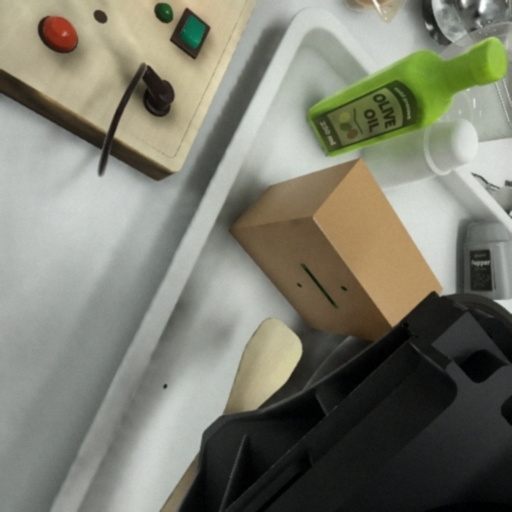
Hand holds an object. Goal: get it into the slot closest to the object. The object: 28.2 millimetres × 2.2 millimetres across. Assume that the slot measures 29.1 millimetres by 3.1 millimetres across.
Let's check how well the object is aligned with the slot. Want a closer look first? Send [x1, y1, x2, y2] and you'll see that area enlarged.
[170, 220, 410, 460]
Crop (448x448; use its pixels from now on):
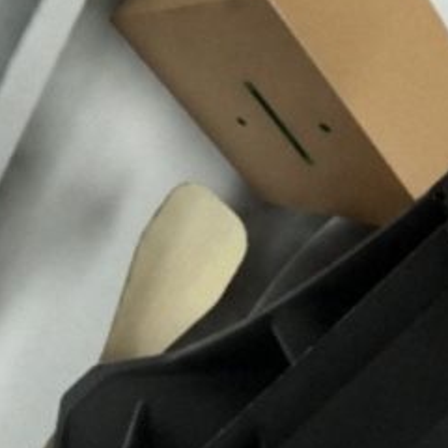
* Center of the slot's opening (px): (280, 124)
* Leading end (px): (221, 202)
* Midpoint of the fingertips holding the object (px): (100, 395)
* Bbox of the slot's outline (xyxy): [249, 90, 309, 157]
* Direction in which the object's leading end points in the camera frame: [0.54, -0.69, 0.49]
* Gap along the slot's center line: 31 mm
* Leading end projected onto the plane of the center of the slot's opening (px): (281, 120)
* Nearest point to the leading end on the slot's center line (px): (220, 205)
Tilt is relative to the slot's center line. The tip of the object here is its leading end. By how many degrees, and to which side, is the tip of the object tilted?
4° to the left
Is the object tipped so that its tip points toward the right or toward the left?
Its tip points toward the left.
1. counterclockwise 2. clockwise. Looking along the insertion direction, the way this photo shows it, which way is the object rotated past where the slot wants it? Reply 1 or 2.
1
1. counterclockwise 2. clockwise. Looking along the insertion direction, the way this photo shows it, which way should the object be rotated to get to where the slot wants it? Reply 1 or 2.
2
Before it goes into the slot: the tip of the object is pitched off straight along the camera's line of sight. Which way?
Away from the lens
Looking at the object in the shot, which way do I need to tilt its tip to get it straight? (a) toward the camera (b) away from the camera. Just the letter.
a
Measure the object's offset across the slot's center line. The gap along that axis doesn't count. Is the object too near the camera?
Yes
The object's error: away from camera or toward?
Toward the camera.
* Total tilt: 7 degrees
